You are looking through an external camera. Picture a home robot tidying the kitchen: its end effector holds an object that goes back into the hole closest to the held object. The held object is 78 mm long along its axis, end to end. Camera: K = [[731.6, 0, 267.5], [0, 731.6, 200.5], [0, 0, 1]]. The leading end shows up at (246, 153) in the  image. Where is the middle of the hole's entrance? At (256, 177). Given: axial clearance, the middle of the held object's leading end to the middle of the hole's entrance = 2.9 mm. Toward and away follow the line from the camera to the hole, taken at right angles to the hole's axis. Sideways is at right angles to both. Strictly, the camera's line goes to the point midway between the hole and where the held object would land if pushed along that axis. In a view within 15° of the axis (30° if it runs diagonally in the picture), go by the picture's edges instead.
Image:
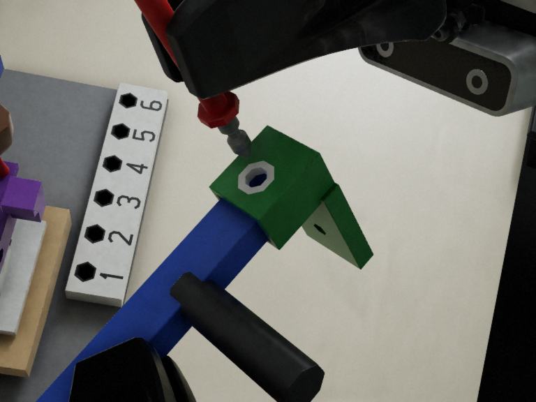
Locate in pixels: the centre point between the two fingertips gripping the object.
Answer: (175, 57)
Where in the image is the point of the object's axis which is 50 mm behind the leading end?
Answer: (166, 26)
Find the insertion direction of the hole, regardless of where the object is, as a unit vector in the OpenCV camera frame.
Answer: [0.36, 0.56, 0.74]
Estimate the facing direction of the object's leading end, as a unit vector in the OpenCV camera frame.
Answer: [0.36, 0.56, 0.75]
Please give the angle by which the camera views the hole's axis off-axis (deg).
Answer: 44°
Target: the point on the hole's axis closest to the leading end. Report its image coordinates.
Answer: (252, 171)
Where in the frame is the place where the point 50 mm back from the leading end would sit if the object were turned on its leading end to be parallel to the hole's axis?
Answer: (166, 25)
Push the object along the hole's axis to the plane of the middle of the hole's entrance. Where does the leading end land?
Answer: (250, 159)
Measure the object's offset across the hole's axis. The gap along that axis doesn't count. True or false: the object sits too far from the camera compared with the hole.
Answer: True
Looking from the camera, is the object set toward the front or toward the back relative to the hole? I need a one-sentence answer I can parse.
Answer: It is set toward the back.
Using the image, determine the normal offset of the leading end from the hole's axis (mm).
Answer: 7.4 mm
